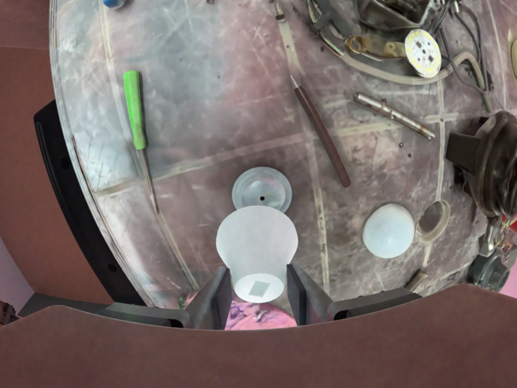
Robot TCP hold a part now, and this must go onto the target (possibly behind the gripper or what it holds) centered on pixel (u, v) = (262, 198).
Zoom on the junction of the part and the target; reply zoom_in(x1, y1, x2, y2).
zoom_in(170, 130, 350, 310)
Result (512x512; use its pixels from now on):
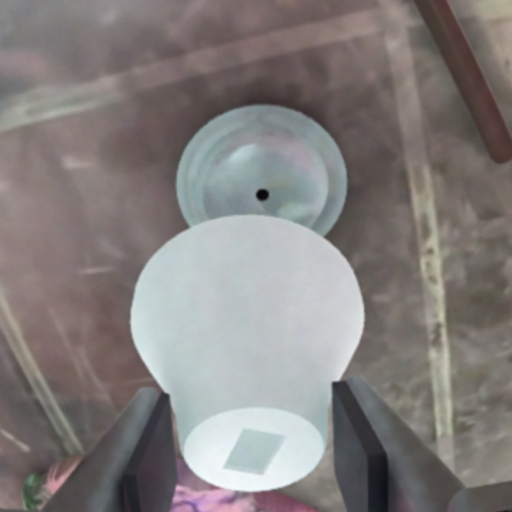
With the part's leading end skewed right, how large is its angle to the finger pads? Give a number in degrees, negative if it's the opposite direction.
-0.1
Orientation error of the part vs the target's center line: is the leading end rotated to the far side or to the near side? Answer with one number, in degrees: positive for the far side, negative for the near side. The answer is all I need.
-4.6
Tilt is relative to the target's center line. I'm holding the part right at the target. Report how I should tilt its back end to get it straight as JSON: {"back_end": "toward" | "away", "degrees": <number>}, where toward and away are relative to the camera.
{"back_end": "toward", "degrees": 4.6}
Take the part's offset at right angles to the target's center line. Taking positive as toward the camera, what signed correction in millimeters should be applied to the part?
+18.0 mm
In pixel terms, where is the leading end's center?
(246, 308)
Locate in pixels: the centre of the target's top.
(262, 195)
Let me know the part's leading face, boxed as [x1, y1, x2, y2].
[135, 212, 358, 385]
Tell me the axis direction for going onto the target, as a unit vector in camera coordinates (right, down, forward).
[-0.01, -0.39, 0.92]
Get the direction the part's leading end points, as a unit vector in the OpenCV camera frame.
[-0.04, -0.46, 0.89]
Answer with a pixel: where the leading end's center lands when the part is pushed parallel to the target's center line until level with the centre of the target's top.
(246, 250)
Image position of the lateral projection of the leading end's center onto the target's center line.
(266, 247)
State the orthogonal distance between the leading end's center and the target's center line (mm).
18.8 mm
